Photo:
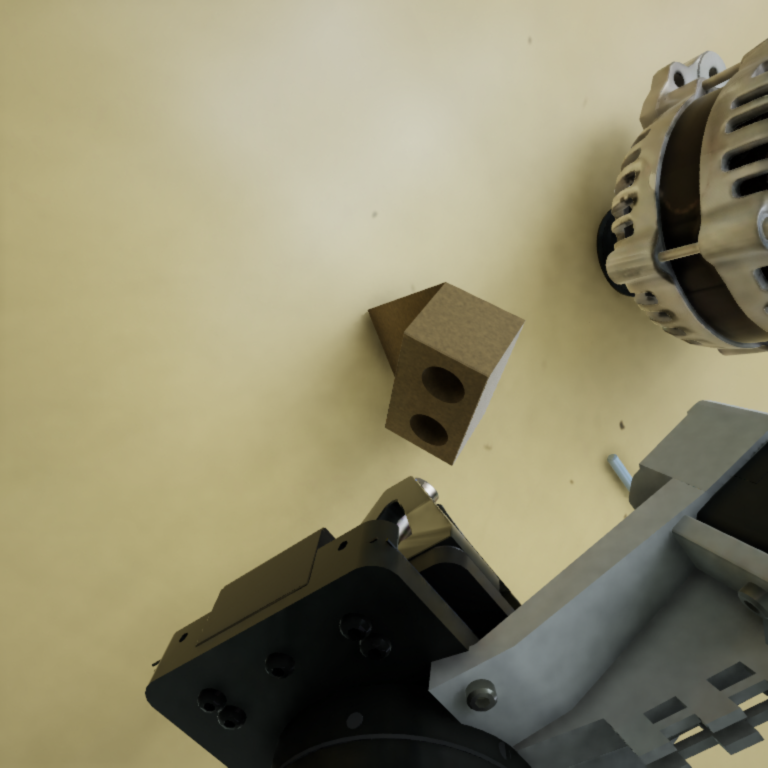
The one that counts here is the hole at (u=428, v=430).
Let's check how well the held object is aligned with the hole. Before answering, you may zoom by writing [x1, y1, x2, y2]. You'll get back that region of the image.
[360, 400, 540, 580]
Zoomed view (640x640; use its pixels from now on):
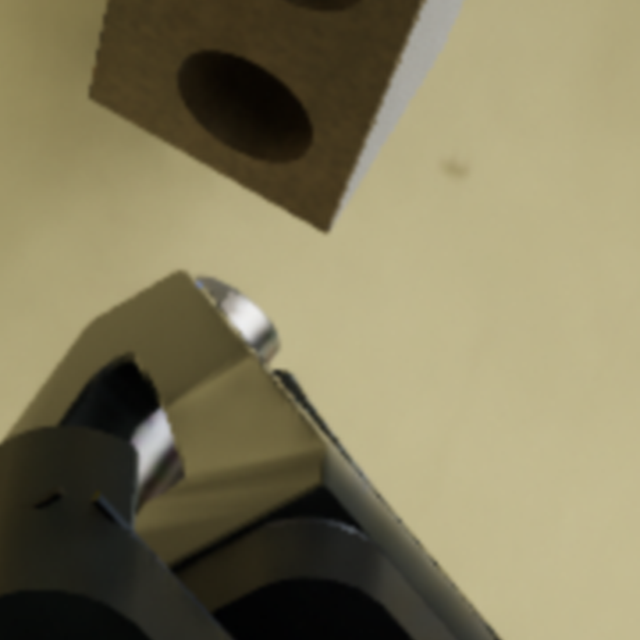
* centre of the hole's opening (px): [243, 107]
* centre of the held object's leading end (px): [234, 312]
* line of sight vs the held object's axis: 69°
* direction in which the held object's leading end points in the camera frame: [0.60, -0.67, 0.44]
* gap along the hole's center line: 19 mm
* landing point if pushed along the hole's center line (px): [315, 185]
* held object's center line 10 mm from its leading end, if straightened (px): [189, 383]
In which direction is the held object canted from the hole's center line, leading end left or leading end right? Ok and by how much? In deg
right, 4°
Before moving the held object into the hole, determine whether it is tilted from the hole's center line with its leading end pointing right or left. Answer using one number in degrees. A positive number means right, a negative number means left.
4
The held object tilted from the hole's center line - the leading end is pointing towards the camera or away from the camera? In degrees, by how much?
towards, 8°
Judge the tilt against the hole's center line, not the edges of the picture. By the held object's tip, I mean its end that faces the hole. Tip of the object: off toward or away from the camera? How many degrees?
Toward, 8°
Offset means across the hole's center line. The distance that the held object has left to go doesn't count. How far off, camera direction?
5 mm too far from the camera.
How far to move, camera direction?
5 mm toward the camera.
